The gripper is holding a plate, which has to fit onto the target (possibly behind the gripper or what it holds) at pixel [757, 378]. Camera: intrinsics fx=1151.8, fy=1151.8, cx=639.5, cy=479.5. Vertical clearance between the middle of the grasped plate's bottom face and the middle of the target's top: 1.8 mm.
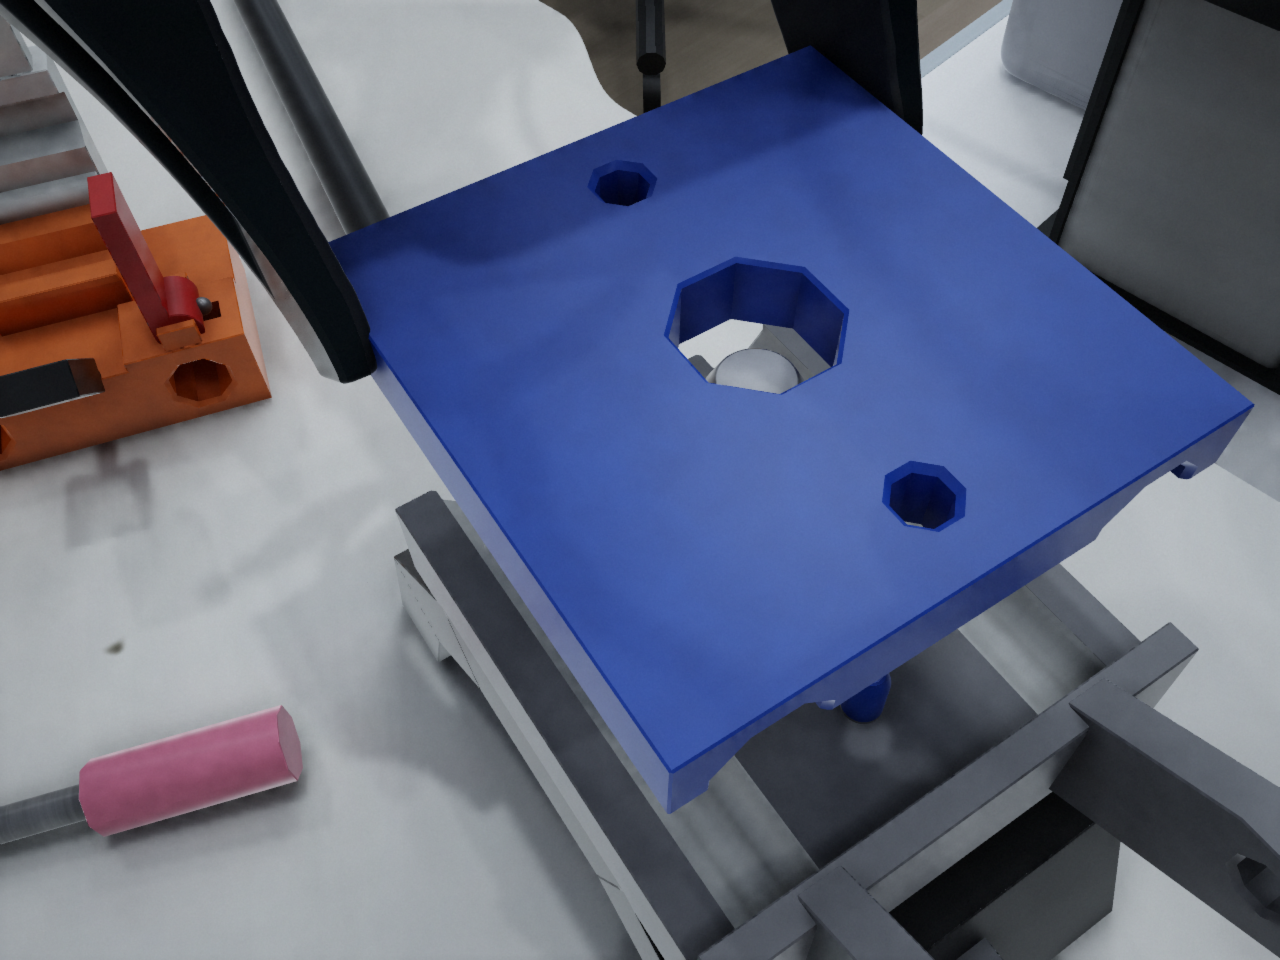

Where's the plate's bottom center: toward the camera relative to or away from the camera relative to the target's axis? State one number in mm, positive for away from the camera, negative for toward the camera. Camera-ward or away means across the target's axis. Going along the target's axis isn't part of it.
-2.5

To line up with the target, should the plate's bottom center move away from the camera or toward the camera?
away

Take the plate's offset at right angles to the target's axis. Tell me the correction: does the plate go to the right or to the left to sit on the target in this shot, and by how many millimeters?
To the right, 1.0 millimeters

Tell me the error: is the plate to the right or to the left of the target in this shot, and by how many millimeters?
To the left, 1.0 millimeters

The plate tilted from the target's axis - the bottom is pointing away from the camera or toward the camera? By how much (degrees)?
away, 1°

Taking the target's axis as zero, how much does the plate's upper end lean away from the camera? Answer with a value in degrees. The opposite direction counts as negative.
-1

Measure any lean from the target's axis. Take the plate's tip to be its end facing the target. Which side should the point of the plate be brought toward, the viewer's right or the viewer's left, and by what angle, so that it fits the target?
The viewer's right, 2°
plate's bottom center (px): (749, 383)
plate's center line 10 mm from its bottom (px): (755, 334)
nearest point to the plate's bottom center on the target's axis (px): (757, 370)
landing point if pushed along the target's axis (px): (749, 391)
